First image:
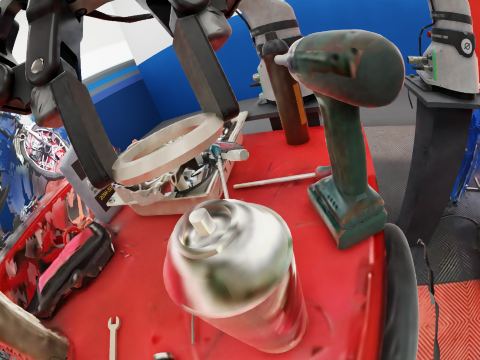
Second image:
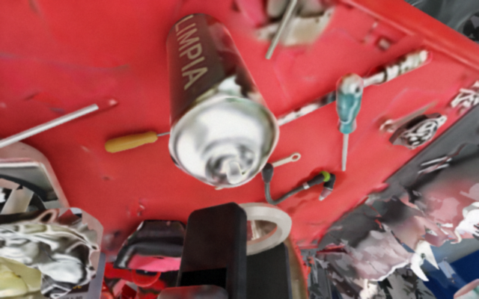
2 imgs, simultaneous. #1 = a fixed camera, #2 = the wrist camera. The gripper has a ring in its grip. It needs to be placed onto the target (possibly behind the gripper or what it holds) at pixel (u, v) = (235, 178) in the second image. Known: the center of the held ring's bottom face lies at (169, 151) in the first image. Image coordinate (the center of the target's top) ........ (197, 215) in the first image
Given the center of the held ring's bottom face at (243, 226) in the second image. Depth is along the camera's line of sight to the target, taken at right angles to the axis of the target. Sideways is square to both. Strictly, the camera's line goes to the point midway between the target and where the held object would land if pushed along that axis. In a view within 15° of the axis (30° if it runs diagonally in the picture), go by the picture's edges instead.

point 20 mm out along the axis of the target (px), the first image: (173, 174)
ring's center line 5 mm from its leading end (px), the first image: (162, 138)
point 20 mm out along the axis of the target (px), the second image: (244, 212)
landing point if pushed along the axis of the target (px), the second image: (231, 177)
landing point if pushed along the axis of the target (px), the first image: (202, 210)
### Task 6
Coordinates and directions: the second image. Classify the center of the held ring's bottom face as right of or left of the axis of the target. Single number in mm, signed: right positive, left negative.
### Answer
-2.0
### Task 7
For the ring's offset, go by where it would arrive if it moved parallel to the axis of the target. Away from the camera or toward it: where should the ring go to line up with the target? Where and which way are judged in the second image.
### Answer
Away from it
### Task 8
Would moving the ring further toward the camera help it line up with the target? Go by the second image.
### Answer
No
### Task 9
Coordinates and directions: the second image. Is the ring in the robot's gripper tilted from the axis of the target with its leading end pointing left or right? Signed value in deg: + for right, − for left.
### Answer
4.7
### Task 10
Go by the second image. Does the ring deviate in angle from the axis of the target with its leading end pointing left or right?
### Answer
right
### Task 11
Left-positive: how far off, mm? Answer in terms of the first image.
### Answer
-2.7 mm
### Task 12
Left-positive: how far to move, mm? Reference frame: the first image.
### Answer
2.7 mm
